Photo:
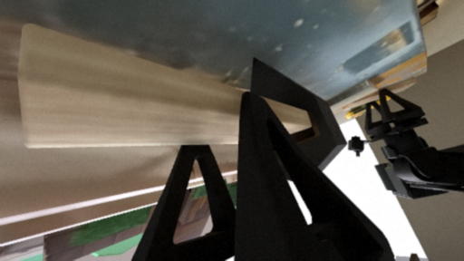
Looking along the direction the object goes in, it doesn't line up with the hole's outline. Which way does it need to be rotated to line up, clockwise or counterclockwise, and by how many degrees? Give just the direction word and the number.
counterclockwise 4
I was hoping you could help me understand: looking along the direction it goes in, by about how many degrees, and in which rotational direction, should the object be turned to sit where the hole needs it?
4° counterclockwise
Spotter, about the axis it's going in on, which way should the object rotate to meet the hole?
Counterclockwise
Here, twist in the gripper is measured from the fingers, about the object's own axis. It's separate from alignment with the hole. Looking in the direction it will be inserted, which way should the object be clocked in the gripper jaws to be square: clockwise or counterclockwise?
Counterclockwise
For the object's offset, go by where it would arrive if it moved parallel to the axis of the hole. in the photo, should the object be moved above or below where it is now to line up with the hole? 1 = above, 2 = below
2
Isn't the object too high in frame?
Yes
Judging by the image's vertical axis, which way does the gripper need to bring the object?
Down
